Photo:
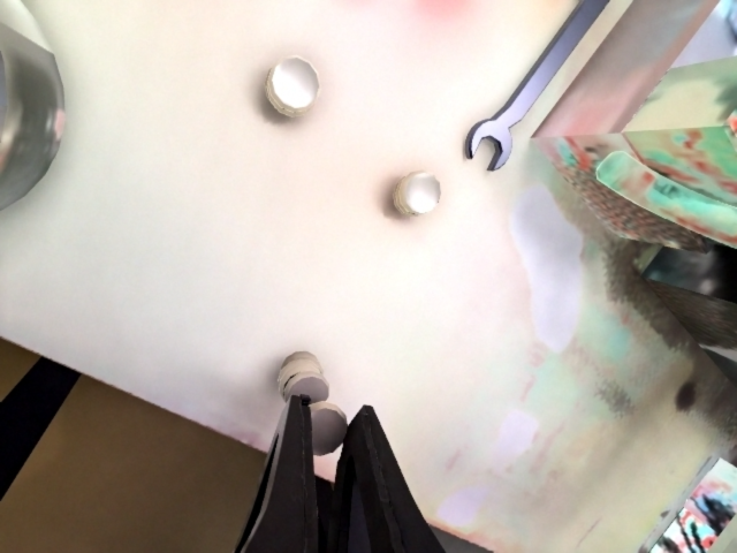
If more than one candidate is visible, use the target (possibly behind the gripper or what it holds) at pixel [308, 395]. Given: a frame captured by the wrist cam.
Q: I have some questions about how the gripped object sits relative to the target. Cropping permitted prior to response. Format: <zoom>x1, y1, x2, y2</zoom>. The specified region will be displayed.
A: <zoom>250, 330, 380, 460</zoom>
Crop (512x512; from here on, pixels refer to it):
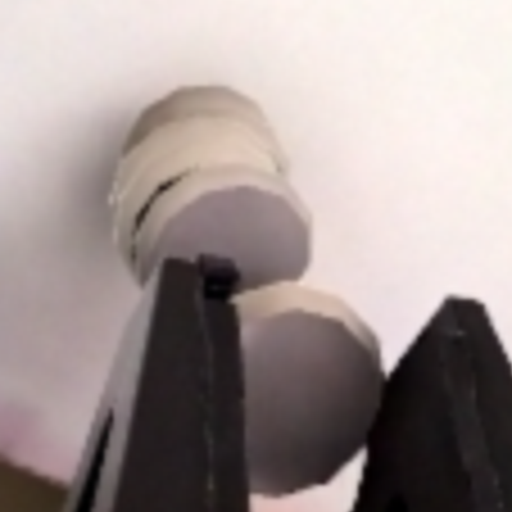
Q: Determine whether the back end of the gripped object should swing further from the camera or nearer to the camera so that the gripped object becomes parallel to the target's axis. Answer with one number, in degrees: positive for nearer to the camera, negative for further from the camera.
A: -13
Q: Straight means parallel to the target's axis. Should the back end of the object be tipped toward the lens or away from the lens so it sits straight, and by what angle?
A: Away from the lens, 13°
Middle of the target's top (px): (230, 259)
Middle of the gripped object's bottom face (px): (277, 379)
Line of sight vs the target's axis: 33°
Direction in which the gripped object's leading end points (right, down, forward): [-0.29, -0.05, 0.96]
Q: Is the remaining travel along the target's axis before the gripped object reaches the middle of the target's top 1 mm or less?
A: No
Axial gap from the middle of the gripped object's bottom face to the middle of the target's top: 18.4 mm
